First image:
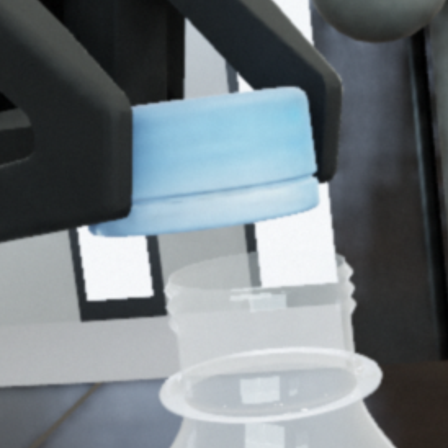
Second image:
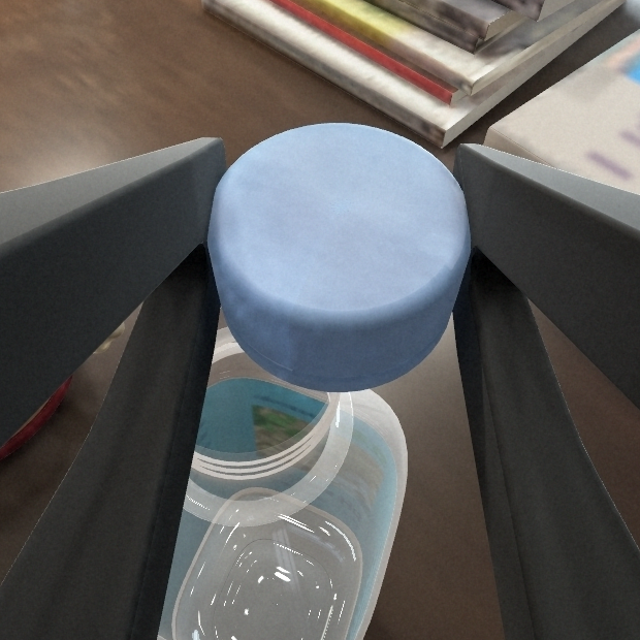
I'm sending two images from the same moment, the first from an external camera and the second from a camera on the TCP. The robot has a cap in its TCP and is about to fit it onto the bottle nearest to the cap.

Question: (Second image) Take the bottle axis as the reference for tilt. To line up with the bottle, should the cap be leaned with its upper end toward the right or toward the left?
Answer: Its upper end should be leaned toward the right.
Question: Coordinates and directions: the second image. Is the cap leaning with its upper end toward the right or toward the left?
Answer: Its upper end is leaning toward the left.
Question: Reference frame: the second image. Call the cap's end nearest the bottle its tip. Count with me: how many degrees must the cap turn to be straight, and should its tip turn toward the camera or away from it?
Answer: 3.1 degrees, toward the camera.
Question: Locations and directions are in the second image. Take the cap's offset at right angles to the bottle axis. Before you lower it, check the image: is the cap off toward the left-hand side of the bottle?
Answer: No
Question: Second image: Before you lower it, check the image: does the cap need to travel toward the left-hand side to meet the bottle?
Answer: Yes
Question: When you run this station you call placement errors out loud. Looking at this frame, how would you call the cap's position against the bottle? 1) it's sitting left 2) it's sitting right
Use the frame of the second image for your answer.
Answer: 2
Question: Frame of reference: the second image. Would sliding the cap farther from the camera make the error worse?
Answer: Yes
